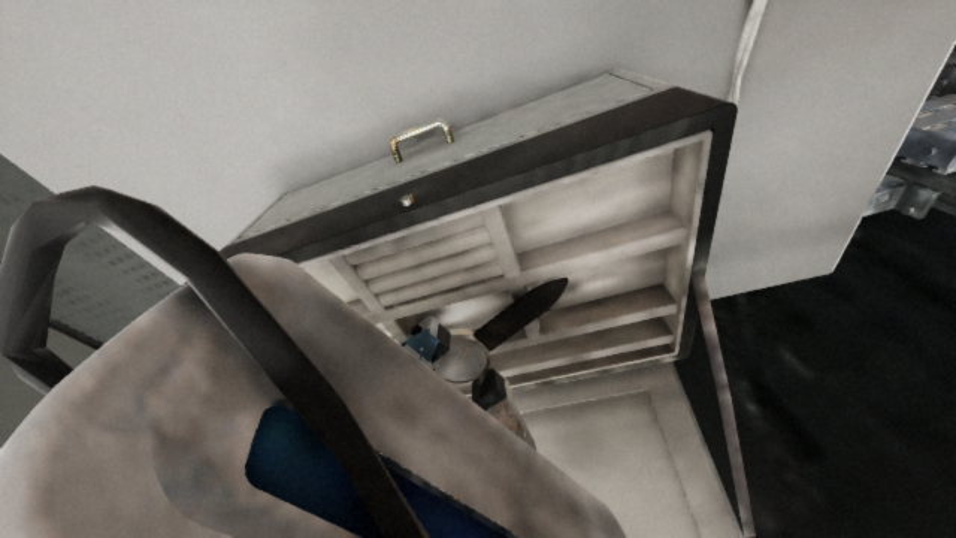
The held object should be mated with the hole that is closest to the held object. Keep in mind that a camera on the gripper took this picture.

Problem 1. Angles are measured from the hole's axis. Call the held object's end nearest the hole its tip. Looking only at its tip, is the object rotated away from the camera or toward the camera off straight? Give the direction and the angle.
Away from the camera, 15.3°
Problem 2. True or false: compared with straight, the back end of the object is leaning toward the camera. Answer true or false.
true
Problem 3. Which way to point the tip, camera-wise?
Toward the camera.
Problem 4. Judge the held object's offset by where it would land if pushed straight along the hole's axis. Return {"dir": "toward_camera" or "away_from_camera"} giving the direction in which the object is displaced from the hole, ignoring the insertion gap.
{"dir": "away_from_camera"}
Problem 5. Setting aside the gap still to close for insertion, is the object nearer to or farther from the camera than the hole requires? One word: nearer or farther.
farther
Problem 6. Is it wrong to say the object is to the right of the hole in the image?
Yes
